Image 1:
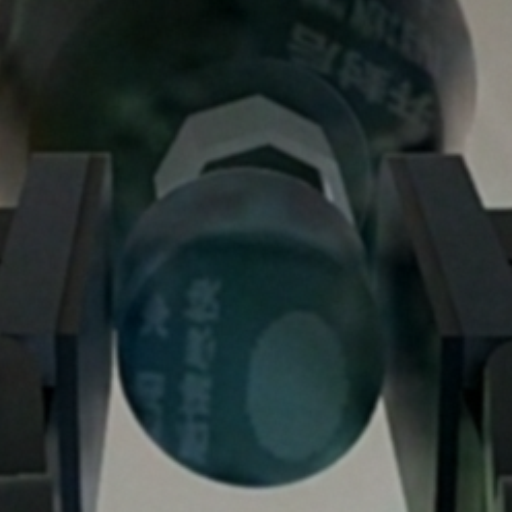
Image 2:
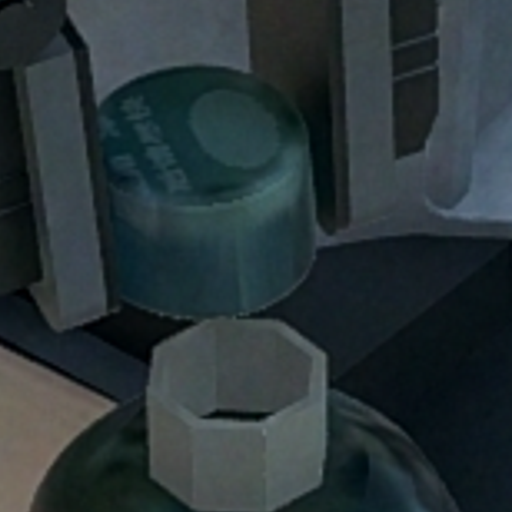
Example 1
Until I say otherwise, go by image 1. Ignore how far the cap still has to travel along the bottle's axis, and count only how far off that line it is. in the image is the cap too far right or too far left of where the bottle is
too far left
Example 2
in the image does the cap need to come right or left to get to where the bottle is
right
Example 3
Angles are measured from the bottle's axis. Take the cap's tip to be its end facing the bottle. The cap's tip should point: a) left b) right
a
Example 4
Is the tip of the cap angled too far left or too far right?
Too far right
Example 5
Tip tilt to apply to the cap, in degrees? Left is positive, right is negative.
+3°
